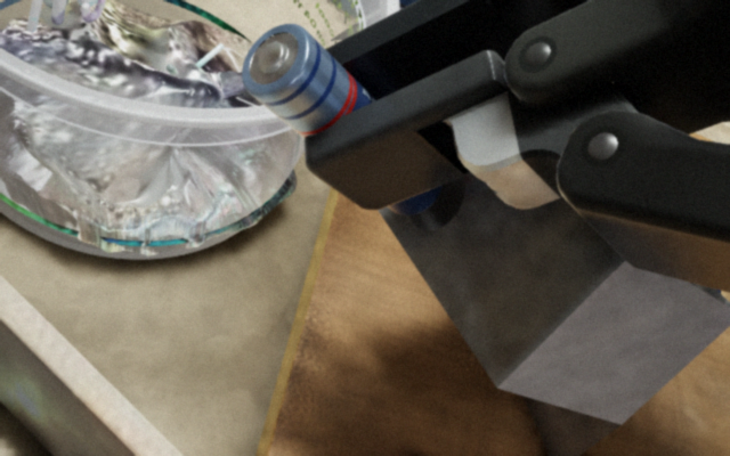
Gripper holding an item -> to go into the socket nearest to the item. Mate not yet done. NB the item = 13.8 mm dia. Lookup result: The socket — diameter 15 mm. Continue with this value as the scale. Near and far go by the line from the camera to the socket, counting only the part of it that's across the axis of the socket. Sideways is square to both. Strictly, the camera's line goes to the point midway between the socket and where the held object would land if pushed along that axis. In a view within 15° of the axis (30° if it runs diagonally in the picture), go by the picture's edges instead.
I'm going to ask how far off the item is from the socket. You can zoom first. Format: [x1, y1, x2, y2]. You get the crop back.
[160, 20, 540, 400]
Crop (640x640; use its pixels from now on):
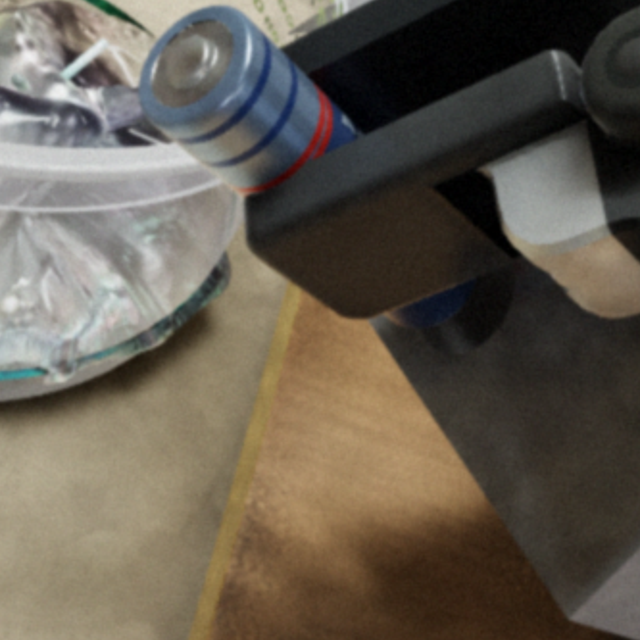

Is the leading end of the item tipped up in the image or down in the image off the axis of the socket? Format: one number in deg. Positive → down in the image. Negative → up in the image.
9

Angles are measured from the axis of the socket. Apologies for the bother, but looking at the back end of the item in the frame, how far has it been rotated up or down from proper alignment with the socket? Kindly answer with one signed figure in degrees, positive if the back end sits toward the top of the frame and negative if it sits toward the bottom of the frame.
+9°

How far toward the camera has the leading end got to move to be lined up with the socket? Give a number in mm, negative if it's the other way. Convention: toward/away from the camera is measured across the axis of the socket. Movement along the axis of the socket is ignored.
4.2

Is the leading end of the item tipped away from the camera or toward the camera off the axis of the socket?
Away

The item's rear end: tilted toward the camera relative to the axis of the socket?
Yes

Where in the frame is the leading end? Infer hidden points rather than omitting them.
[429, 279]

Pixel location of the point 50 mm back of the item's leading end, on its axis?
[187, 59]

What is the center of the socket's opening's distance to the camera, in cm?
17.2 cm

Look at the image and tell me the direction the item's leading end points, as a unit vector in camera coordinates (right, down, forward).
[0.51, 0.38, 0.77]

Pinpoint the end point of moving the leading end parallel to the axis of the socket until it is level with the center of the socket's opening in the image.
[442, 286]

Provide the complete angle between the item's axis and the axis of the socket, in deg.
12°
